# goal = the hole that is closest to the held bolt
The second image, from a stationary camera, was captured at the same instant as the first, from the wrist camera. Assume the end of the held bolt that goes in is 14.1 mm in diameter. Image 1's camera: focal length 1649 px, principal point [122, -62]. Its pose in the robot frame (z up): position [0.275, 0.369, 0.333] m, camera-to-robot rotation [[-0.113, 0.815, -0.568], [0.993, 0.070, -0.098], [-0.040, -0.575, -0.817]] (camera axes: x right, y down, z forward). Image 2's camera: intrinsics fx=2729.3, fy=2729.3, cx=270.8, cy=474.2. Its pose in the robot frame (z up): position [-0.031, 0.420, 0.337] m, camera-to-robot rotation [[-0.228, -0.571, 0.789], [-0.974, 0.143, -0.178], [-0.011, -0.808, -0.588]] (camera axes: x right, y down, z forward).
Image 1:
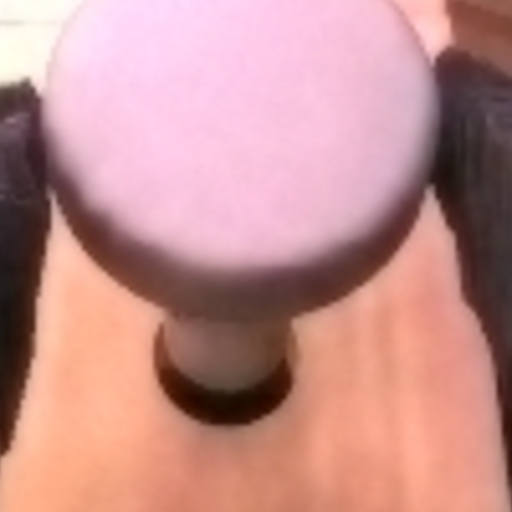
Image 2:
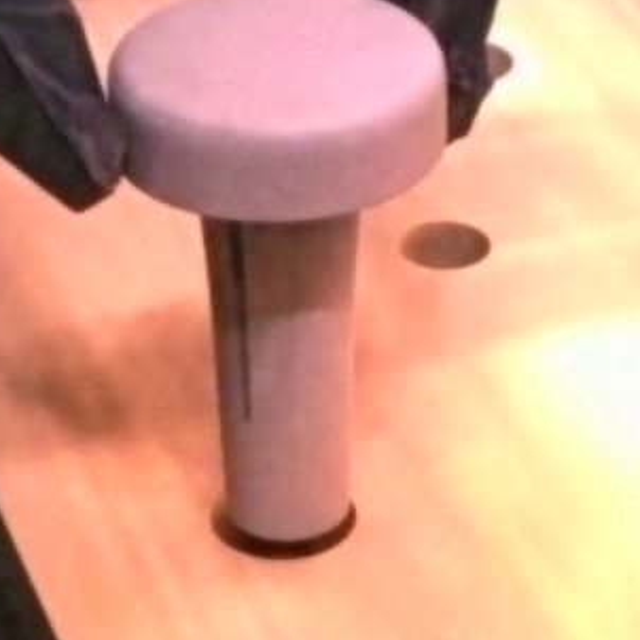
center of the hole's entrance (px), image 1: [226, 354]
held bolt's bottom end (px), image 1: [225, 332]
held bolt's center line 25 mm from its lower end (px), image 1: [231, 239]
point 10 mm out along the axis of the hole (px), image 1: [227, 320]
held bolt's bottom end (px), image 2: [288, 506]
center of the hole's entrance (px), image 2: [282, 514]
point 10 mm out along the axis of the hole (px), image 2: [281, 441]
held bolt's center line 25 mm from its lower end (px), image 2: [282, 314]
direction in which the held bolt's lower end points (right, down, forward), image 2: [0.03, 0.81, 0.58]
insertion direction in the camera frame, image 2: [0.01, 0.81, 0.59]
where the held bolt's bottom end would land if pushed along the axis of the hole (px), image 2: [288, 522]
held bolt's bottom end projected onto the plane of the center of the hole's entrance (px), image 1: [225, 340]
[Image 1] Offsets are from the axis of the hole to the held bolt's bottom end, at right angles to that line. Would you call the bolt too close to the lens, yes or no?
No
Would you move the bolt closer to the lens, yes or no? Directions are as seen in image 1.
Yes
